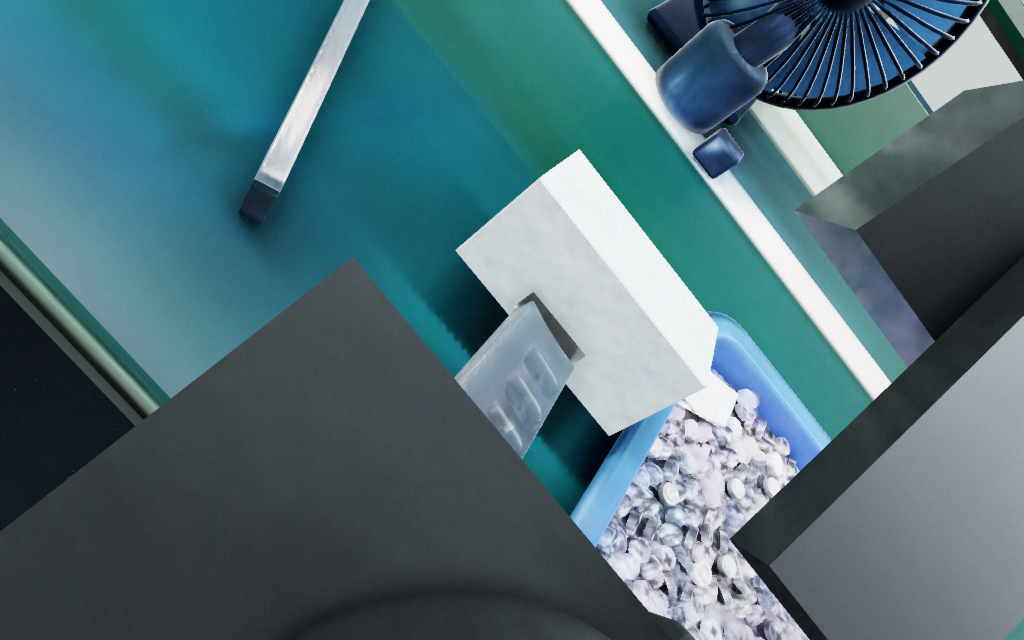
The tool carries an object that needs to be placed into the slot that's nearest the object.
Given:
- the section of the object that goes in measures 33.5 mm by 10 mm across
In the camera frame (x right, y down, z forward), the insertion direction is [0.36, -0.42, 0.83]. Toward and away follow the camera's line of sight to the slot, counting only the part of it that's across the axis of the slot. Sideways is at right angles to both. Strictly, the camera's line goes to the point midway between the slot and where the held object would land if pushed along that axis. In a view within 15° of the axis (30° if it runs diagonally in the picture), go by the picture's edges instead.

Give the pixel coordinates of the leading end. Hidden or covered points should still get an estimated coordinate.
(544, 338)

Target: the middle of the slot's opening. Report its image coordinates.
(549, 331)

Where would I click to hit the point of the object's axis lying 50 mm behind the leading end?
(499, 403)

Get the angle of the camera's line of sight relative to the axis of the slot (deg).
32°

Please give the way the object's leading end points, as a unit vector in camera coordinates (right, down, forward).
[0.36, -0.42, 0.84]

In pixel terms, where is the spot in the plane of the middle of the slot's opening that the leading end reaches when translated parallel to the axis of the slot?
(553, 326)

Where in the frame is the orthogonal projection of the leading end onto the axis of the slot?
(540, 343)

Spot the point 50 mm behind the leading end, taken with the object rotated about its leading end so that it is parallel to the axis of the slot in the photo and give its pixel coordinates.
(499, 403)

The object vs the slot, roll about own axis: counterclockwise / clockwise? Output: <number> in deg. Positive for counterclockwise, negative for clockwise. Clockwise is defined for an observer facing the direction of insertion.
-8

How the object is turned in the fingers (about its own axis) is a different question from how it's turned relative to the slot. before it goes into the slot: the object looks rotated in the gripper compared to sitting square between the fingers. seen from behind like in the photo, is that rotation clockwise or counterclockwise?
clockwise

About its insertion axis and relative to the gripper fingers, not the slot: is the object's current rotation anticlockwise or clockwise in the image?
clockwise

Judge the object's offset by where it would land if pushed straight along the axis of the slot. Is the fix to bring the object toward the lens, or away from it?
Away from the lens, 3 mm.

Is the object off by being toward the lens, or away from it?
Toward the lens, 3 mm.
